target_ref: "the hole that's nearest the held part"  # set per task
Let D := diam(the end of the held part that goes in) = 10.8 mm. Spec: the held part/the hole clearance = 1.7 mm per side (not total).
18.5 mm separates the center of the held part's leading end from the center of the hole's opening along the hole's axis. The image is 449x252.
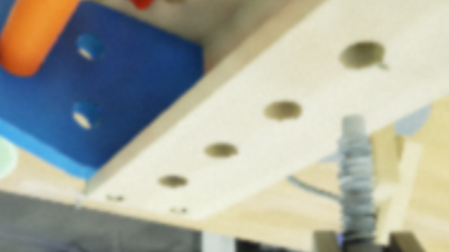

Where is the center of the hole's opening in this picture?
[362, 56]
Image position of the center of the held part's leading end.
[353, 117]
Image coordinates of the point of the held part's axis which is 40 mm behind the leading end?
[359, 244]
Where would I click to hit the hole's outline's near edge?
[361, 42]
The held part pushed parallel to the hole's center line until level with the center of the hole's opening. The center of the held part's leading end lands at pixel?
[348, 66]
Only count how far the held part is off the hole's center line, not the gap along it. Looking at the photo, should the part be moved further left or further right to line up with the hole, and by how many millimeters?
Further right, 4.8 mm
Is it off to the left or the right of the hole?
left
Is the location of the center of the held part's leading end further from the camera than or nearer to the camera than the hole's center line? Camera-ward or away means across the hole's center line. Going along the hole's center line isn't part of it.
further
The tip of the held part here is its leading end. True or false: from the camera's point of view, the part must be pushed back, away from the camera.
False
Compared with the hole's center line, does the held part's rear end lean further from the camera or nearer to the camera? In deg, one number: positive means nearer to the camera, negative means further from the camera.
-9.0
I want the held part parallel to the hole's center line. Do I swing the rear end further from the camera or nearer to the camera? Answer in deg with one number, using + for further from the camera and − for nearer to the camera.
-9.0
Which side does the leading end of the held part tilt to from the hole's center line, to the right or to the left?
right
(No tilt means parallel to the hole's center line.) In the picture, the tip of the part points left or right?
right
